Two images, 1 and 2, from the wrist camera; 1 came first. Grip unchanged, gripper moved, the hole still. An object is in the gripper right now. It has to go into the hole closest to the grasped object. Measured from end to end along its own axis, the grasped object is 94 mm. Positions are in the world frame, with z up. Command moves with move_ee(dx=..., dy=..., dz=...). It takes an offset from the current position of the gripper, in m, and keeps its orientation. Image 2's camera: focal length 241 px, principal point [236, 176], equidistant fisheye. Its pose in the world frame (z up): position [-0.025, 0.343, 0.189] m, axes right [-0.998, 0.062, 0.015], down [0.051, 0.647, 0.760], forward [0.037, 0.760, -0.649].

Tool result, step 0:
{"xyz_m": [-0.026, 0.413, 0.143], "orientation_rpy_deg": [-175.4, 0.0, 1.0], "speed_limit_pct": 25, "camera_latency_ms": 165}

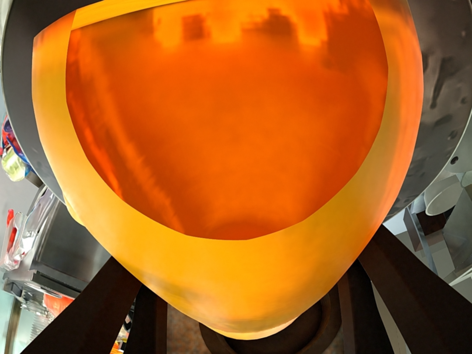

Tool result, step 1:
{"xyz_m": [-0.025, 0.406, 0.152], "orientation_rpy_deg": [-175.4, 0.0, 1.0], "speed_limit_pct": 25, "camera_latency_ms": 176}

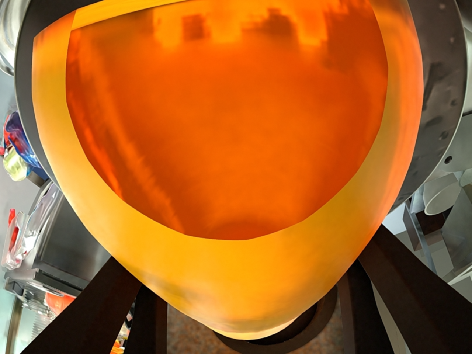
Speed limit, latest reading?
25%
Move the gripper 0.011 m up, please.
move_ee(dx=0.000, dy=0.000, dz=0.011)
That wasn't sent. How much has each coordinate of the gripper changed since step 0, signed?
[0.001, -0.007, 0.009]
